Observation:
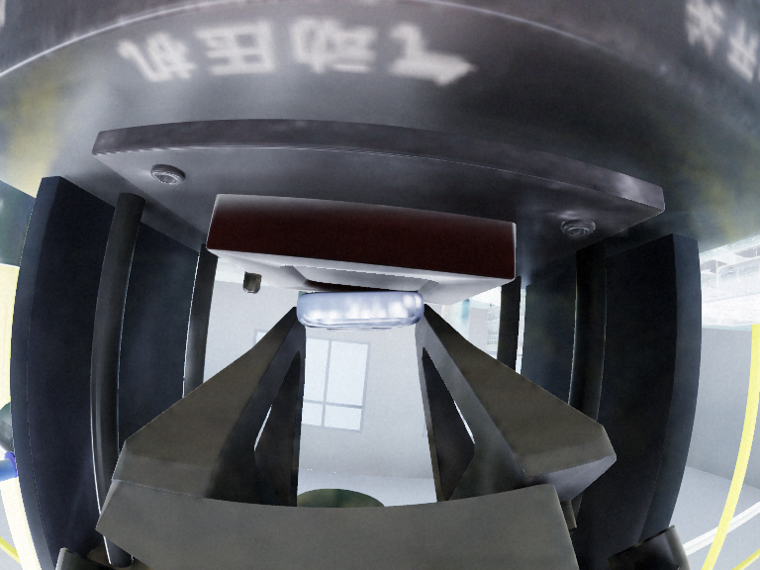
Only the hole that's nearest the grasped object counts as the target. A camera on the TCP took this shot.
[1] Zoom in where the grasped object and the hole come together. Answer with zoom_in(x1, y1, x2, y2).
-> zoom_in(170, 100, 490, 420)
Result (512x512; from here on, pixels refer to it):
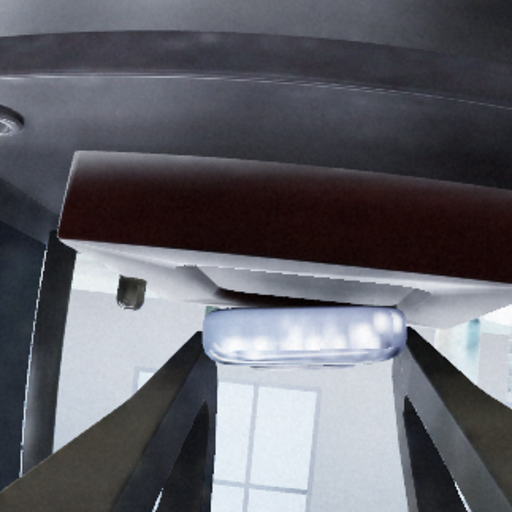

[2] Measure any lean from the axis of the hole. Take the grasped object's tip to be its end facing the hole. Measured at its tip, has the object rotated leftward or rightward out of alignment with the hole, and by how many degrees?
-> Leftward, 7°

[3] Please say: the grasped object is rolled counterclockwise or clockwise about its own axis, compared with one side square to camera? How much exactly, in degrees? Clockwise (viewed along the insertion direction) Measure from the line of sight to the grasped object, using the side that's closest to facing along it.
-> Clockwise, 2°

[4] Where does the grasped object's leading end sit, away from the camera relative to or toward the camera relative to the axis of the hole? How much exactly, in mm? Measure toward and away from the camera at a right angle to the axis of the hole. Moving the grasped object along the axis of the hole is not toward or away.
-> Can't tell exactly from this view: somewhere between 2 mm toward and 8 mm away. I'd look again from closer, or from another side.

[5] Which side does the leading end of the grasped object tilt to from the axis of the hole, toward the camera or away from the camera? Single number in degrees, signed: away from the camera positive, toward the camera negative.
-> -1

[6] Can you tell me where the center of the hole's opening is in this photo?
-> (304, 297)

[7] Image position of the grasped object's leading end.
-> (302, 316)

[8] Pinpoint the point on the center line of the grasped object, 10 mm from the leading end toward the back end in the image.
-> (303, 363)

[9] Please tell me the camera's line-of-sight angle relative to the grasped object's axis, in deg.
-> 85°

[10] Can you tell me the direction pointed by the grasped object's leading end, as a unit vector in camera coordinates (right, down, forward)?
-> [-0.03, -0.99, 0.12]

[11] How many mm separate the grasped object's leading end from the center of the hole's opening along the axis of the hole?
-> 4 mm

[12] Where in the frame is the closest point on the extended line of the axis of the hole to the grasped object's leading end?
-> (302, 315)

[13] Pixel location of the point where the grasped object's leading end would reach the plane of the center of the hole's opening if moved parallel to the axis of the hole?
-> (304, 297)

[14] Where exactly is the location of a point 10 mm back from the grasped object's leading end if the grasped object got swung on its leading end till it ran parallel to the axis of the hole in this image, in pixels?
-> (297, 362)
